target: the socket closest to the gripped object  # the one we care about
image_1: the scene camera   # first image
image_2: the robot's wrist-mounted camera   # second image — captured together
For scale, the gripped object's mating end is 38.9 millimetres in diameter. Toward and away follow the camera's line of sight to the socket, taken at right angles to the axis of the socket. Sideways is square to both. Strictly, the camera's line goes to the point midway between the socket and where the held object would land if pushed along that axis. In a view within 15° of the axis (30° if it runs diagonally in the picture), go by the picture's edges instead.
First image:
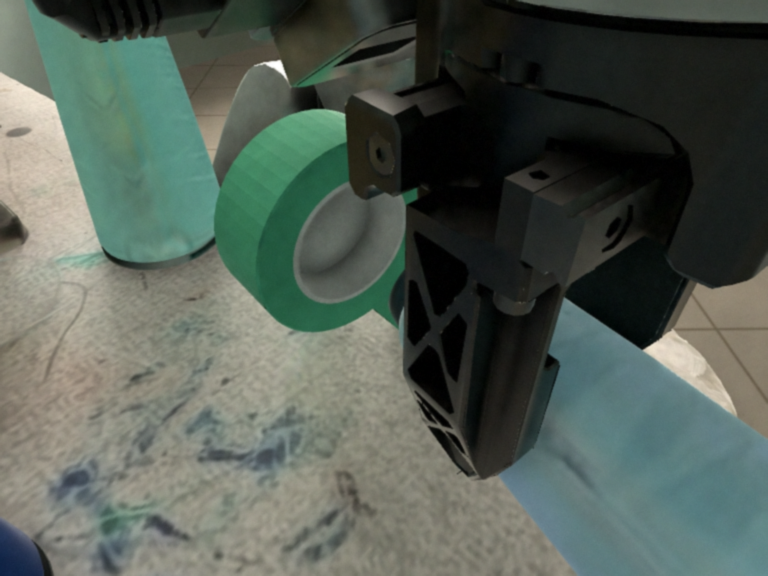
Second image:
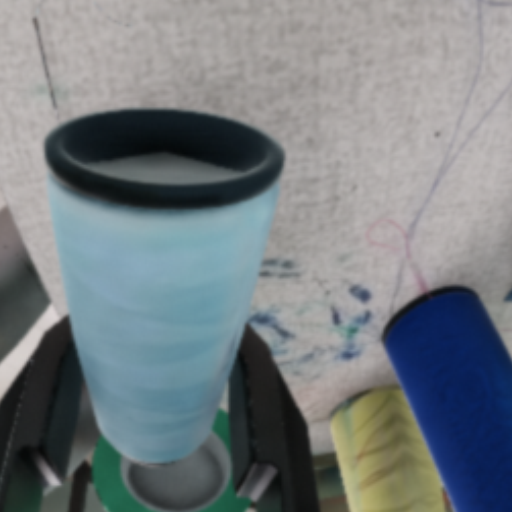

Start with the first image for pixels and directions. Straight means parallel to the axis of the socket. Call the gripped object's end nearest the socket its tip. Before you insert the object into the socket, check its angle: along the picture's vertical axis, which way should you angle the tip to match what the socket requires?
Down

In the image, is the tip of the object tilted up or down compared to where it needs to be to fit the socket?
up

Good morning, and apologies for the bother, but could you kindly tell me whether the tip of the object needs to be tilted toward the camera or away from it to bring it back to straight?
Away

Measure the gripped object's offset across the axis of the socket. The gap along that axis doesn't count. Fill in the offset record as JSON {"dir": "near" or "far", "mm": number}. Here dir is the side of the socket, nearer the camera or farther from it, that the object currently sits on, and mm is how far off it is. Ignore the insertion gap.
{"dir": "far", "mm": 7.2}

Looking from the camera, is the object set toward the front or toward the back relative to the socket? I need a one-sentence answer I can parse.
It is set toward the back.

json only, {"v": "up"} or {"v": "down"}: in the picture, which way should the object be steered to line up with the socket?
{"v": "down"}

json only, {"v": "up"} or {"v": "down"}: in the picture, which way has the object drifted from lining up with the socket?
{"v": "up"}

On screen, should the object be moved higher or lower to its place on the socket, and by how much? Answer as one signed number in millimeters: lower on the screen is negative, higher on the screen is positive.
-4.0 mm
